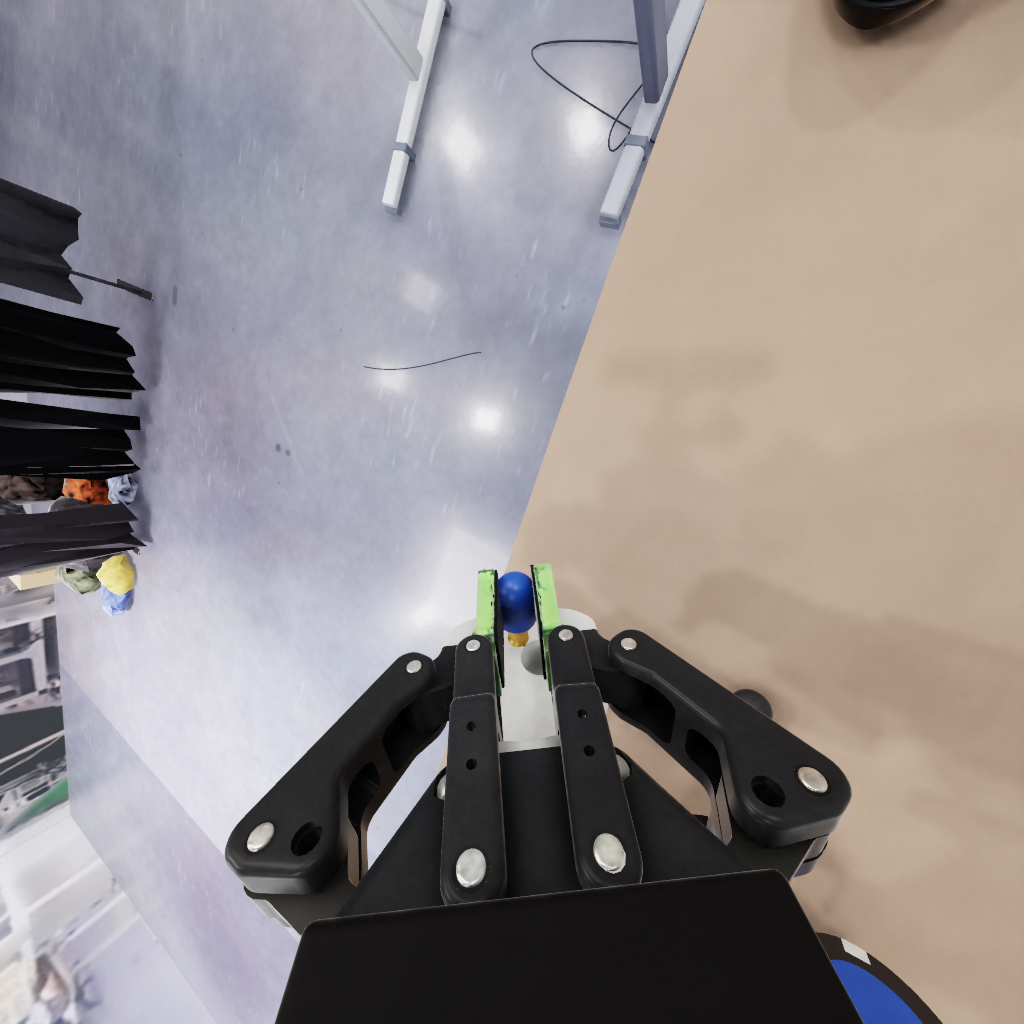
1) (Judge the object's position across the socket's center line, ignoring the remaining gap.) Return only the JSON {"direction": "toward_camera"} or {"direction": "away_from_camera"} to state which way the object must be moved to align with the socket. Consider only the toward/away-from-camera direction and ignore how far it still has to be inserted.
{"direction": "away_from_camera"}
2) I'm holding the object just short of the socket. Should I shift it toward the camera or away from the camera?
I should shift it away from the camera.
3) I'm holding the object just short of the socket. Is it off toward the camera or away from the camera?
It's off toward the camera.
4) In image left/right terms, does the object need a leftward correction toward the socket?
No
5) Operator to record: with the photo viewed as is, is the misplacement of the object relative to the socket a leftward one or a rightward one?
Leftward
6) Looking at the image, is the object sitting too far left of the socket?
Yes
